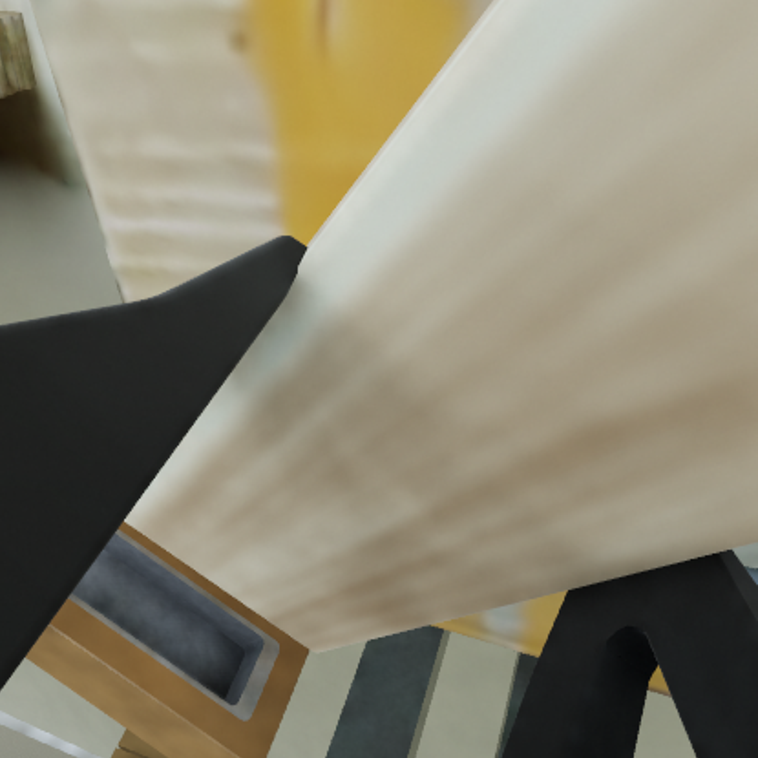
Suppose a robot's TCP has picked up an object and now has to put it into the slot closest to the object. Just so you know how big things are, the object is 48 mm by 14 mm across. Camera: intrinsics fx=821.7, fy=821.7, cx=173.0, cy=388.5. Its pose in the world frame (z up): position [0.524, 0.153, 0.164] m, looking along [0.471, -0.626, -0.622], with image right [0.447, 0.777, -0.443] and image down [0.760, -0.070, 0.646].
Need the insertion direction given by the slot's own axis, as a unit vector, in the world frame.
[0.58, -0.82, 0.00]

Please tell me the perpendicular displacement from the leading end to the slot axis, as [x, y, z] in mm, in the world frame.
[-0.5, -0.4, 0.2]

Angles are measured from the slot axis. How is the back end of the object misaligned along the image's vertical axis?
Tilted down

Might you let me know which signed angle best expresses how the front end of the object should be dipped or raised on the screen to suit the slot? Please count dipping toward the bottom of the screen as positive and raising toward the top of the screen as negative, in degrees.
+8.2°

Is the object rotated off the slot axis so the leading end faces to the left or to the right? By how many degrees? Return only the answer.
Right, 6.2°

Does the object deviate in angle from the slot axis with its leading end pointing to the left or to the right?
Right
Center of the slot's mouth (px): (158, 607)
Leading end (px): (229, 554)
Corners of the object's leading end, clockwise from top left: (146, 456), (346, 594), (316, 656), (108, 512)
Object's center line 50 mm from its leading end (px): (347, 478)
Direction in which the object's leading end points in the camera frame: [-0.27, 0.39, 0.88]
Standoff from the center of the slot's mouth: 36.5 mm
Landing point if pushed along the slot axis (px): (161, 608)
